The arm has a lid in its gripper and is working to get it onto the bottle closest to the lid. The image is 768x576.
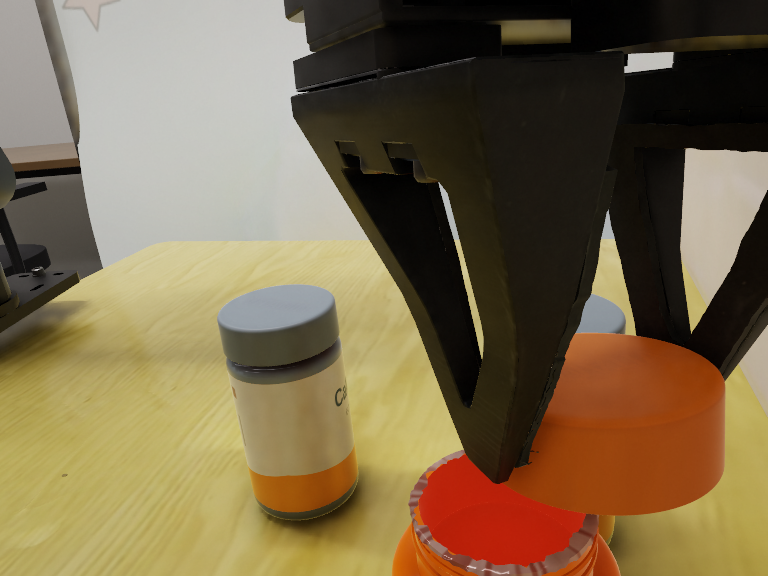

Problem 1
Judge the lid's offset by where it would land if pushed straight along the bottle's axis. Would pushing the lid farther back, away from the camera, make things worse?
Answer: Yes
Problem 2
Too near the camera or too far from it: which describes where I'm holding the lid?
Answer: Too far from it.
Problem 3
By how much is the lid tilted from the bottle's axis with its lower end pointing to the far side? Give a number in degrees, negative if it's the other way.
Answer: -7
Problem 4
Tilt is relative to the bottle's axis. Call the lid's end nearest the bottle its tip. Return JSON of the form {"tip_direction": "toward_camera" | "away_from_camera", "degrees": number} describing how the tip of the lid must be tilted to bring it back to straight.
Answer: {"tip_direction": "away_from_camera", "degrees": 7}
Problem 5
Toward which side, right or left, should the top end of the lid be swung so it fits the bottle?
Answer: right
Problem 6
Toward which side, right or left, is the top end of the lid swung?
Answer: left
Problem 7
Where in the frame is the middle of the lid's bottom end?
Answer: (594, 446)
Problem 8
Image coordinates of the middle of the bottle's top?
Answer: (500, 500)
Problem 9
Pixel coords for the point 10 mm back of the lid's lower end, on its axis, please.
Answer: (593, 405)
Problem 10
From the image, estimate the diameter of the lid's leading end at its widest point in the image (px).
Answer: 245
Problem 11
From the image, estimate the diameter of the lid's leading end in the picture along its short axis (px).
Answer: 117
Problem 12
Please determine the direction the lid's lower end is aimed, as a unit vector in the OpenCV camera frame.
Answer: [0.11, 0.97, 0.24]
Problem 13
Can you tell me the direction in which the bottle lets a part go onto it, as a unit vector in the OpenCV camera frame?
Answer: [0.09, 0.93, 0.36]
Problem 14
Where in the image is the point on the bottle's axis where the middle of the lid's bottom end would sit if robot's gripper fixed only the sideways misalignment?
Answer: (499, 471)
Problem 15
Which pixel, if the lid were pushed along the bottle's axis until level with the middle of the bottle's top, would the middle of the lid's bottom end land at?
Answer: (593, 474)
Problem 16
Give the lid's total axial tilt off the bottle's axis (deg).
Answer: 7
